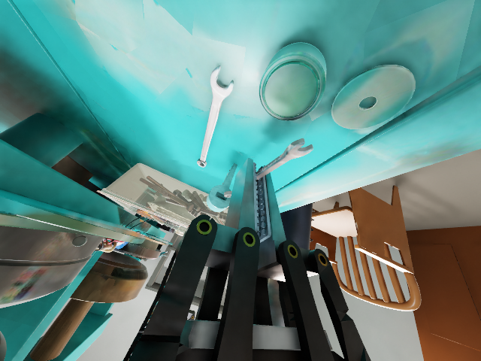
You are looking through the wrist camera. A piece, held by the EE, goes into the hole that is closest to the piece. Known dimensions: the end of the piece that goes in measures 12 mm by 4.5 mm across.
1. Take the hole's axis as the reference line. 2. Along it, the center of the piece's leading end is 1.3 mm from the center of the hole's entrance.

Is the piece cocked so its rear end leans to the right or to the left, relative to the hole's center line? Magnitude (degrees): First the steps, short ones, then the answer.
Leading end at [227, 195]
50 mm back along its center line: [246, 182]
If it were straight, that would be at [243, 178]
The difference has a component of 3.8 px to the right
At about 1.08 px/mm, that's 3.8 / 1.08 = 3.5 mm
Its rear end leans asin(3.5 / 50) = 4° that way, so its leading end points to the left
So: Right, 4°

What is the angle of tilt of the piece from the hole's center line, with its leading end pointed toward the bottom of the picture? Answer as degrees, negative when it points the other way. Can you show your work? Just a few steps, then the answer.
Leading end at [227, 195]
50 mm back along its center line: [246, 182]
If it were straight, that would be at [243, 178]
The difference has a component of 3.2 px toward the bottom of the picture
At about 1.05 px/mm, that's 3.2 / 1.05 = 3.0 mm
Its rear end leans asin(3.0 / 50) = 3° that way, so its leading end points toward the top of the picture
So: -3

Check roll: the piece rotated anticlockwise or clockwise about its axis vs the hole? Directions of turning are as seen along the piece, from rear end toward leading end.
Anticlockwise

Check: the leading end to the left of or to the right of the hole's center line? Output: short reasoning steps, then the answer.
Leading end at [227, 195], hole at [221, 196]
Gap along the axis ≈ 1.3 mm
Pushed straight in, it lands at [227, 195]
Its miss has a component of 5.8 px to the right
Scale that way ≈ 0.84 px/mm
Offset = 5.8 / 0.84 = 6.9 mm
So: Right
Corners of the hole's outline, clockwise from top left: [217, 191], [227, 196], [225, 201], [215, 196]
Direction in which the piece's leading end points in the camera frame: [-0.41, 0.32, 0.85]
